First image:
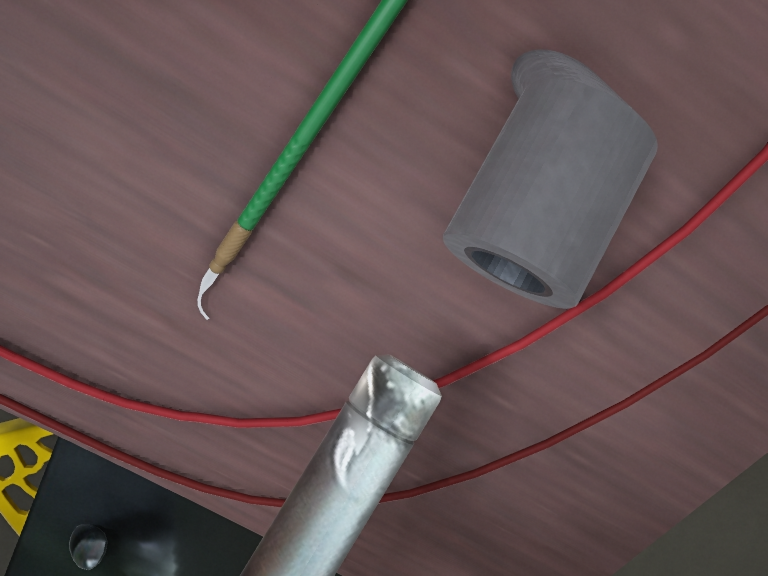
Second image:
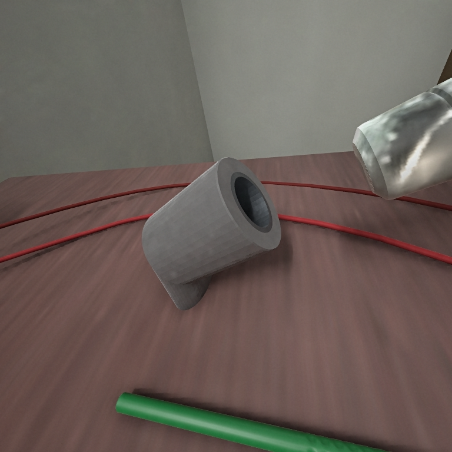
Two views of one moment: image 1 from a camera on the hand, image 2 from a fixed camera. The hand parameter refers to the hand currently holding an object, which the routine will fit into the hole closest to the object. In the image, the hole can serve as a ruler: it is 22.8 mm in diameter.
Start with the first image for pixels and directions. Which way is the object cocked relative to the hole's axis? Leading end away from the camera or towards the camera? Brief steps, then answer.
Leading end at (412, 368)
50 mm back along its center line: (316, 527)
If it were straight, that would be at (321, 536)
The difference has a component of 3.5 px away from the camera
At about 0.75 px/mm, that's 3.5 / 0.75 = 4.7 mm
Its tail end leans asin(4.7 / 50) = 5° that way, so its leading end points towards the camera
So: Towards
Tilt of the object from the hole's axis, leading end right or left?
Right
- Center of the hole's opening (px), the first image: (507, 272)
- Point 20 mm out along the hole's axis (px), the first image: (473, 334)
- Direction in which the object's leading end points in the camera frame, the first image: [0.52, -0.85, 0.03]
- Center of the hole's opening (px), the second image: (253, 201)
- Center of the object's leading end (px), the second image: (362, 167)
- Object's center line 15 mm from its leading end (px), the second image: (433, 138)
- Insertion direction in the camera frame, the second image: [-0.73, 0.41, 0.55]
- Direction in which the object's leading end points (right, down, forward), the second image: [-0.79, 0.33, 0.51]
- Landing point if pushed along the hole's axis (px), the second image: (256, 222)
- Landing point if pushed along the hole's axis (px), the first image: (475, 254)
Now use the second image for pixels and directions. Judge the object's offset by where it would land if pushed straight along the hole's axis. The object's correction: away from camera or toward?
Away from the camera.
